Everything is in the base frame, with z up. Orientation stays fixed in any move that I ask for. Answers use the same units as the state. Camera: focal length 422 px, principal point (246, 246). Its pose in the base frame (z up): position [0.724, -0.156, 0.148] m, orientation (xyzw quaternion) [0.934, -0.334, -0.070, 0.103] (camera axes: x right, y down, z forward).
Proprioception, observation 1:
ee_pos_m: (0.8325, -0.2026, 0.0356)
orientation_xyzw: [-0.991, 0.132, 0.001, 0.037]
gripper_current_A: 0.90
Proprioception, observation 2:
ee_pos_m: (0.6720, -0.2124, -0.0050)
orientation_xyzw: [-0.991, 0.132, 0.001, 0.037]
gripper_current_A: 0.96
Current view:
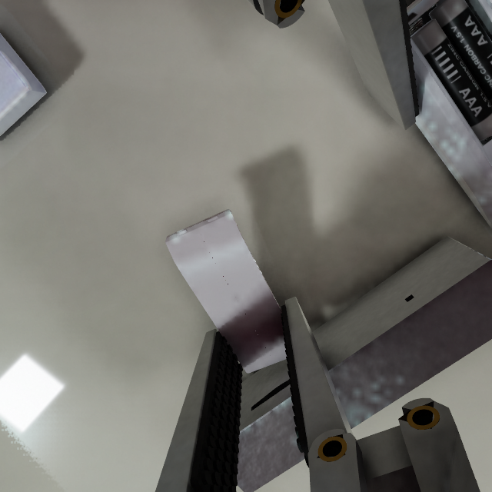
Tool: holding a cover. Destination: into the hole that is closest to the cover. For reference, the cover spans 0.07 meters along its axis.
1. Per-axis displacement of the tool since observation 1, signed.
(-0.1605, -0.0098, -0.0406)

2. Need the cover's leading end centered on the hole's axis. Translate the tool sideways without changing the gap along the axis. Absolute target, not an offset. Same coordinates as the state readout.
(0.6698, -0.2124, 0.0086)
